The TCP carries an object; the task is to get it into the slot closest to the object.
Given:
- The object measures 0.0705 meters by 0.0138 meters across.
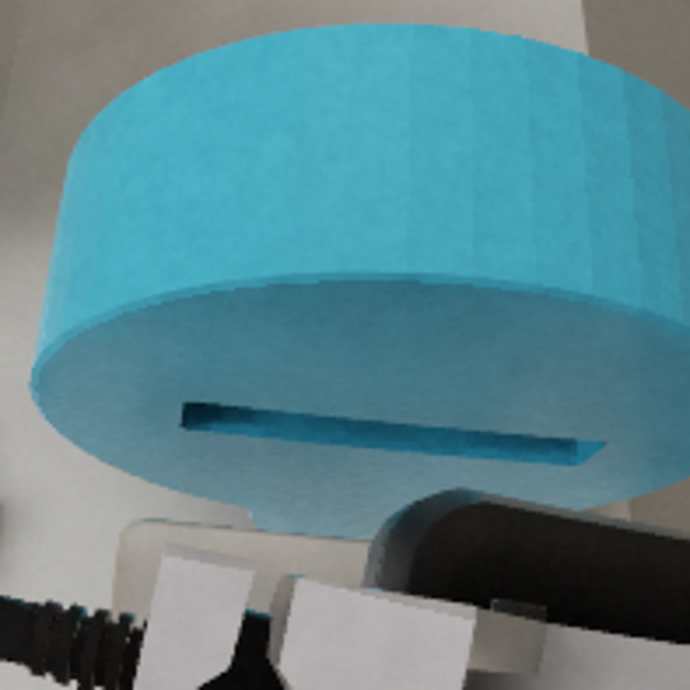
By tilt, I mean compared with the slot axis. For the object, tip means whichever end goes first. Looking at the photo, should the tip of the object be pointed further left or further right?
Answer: It should be pointed further left.

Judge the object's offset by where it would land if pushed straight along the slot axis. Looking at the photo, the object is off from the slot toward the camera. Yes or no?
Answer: No

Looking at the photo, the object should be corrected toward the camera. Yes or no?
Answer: Yes

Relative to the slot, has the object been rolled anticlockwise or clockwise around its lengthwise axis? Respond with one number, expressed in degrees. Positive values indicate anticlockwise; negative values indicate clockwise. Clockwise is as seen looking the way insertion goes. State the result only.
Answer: 2

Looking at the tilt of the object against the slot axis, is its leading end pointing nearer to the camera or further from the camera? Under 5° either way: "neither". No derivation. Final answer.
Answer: nearer

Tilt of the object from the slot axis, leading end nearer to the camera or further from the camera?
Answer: nearer
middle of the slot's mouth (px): (394, 437)
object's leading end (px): (320, 537)
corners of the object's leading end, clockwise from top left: (128, 515), (514, 550), (495, 553), (132, 520)
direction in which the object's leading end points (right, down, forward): [0.07, -0.95, 0.30]

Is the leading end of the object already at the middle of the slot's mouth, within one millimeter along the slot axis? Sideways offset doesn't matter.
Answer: no
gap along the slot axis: 13.7 mm
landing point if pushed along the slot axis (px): (324, 464)
